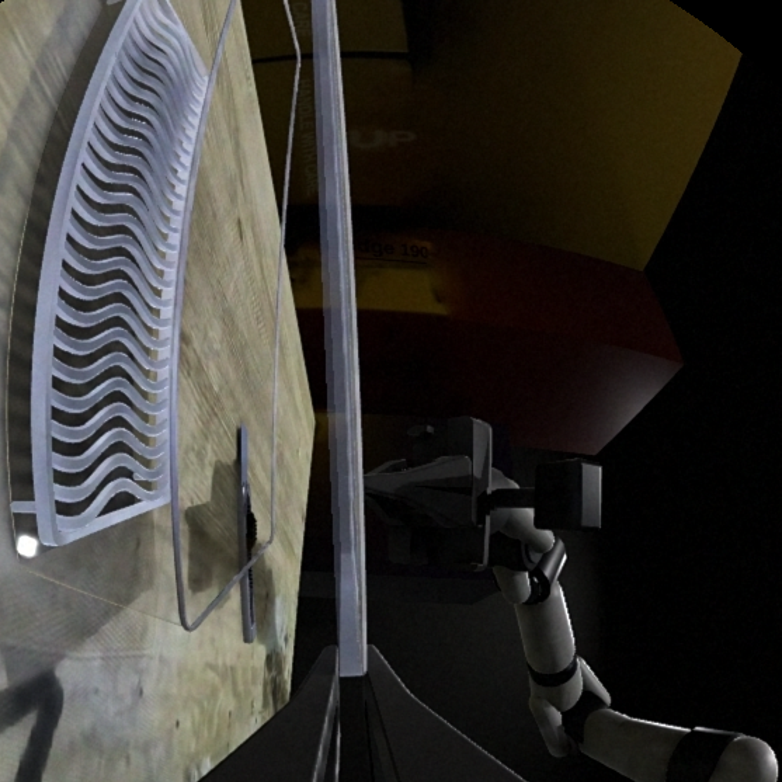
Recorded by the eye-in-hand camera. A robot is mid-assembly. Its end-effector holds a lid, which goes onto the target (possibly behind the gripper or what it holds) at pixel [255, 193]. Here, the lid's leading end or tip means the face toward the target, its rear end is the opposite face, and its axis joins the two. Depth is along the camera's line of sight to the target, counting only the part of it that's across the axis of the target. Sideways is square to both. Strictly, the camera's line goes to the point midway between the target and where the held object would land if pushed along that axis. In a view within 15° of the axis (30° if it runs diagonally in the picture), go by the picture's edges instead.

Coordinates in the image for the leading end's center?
(323, 185)
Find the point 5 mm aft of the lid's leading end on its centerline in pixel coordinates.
(338, 184)
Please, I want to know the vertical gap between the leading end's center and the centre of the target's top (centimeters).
2.46 cm
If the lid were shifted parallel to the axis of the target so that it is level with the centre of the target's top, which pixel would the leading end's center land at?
(251, 190)
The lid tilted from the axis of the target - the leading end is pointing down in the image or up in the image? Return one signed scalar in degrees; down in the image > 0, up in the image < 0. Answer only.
1
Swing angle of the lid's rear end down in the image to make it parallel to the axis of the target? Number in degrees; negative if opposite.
1
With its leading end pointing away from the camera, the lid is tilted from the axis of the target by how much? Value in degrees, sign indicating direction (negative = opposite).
-6
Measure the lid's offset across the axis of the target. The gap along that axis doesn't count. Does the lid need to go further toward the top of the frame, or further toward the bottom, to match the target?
Further toward the bottom
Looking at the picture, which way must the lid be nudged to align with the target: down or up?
Down
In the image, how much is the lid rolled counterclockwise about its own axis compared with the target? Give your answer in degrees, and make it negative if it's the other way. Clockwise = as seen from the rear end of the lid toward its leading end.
1
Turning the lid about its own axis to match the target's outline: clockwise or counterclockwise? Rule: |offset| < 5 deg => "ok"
ok
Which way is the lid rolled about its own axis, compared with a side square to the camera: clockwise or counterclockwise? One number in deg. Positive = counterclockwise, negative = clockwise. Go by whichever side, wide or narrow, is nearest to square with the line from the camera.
-32
